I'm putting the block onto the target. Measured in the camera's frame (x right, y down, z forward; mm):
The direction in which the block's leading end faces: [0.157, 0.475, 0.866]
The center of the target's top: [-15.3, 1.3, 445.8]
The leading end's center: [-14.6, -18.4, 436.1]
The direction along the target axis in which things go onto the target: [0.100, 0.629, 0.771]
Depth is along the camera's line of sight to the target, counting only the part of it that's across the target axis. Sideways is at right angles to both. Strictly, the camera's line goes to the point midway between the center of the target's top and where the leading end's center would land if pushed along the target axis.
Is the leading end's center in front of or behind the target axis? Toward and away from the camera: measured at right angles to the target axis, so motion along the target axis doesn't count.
behind
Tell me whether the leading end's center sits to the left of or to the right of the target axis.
right
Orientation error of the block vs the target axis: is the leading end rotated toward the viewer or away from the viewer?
away
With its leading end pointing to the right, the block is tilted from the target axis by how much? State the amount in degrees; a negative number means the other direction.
5
